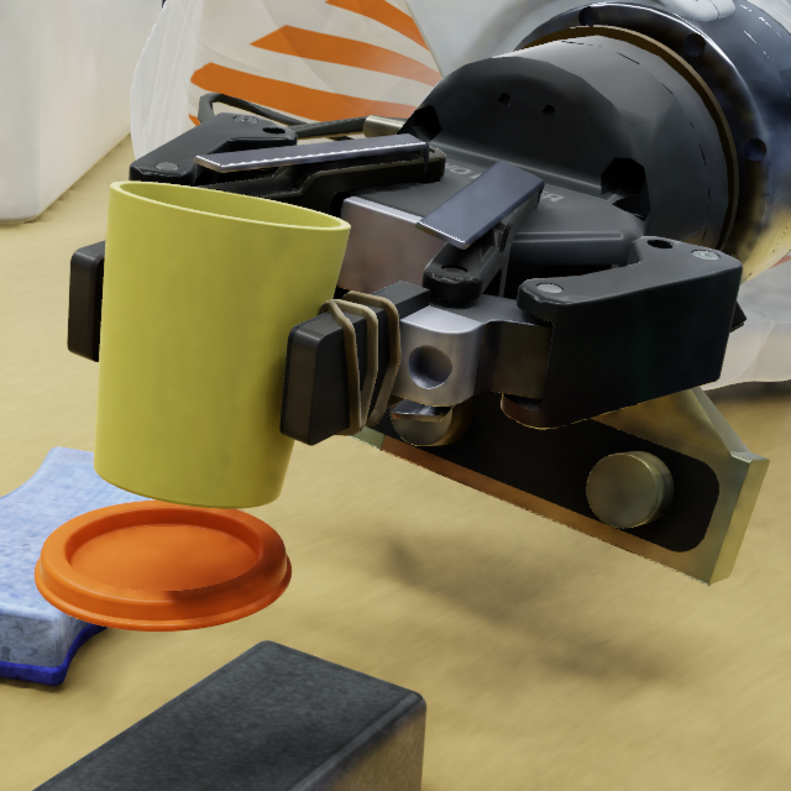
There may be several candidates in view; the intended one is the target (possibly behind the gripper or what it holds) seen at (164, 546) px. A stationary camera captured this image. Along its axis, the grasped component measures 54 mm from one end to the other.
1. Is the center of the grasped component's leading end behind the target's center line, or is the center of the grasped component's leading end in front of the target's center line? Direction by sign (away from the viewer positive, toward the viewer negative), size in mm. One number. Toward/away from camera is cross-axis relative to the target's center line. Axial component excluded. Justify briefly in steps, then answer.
Leading end at [187, 481], target at [164, 546]
Gap along the axis ≈ 20.5 mm
Pushed straight in, it lands at [186, 577]
Its miss has a component of 30.7 px toward the viewer
Scale that way ≈ 2.19 px/mm
Offset = 30.7 / 2.19 = 14.0 mm
=> -14.0

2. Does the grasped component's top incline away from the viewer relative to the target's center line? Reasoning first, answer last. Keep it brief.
If it were straight, the grasped component would be seen about 67° from end-on
It's seen about 75° from end-on
Its top leans 75 - 67 = 8° away from the viewer, so its leading end points toward the viewer
=> yes
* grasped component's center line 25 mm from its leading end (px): [207, 354]
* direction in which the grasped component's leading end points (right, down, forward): [-0.18, 0.96, 0.19]
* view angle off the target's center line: 65°
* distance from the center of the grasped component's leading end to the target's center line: 14.7 mm
